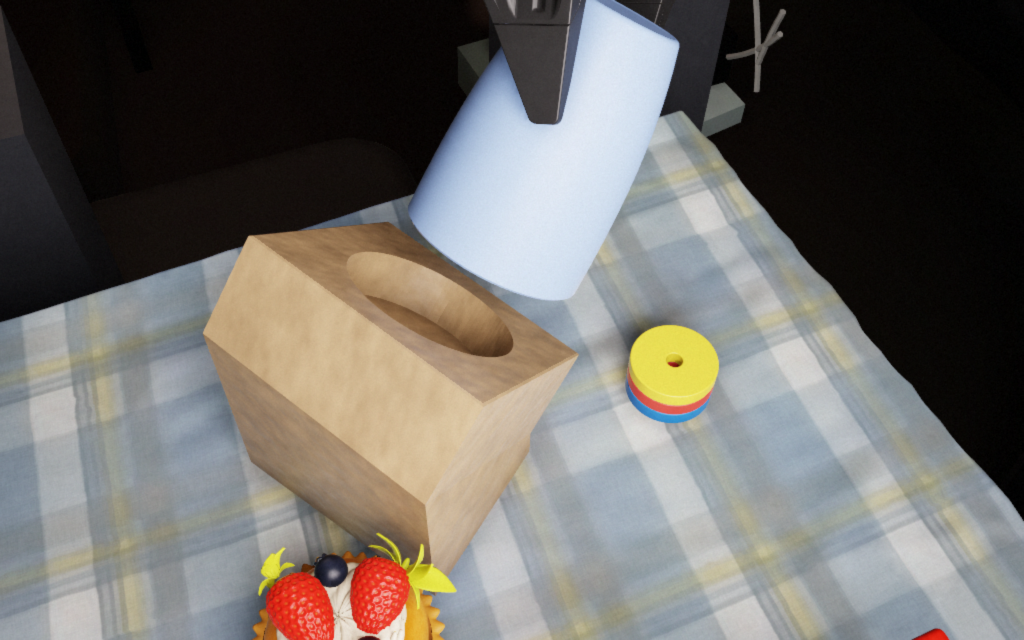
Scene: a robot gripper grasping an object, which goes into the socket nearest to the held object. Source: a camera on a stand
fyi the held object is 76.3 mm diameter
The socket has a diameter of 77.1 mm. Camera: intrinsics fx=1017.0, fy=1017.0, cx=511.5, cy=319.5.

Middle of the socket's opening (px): (431, 302)
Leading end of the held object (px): (492, 248)
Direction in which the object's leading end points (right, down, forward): [-0.46, 0.81, 0.37]
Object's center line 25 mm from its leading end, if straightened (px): (521, 195)
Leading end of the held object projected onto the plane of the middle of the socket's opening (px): (455, 313)
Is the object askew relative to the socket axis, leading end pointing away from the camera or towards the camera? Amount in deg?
3° away
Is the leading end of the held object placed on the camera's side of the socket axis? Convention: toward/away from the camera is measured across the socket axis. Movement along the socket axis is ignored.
No
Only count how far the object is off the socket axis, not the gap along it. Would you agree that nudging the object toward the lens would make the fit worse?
No
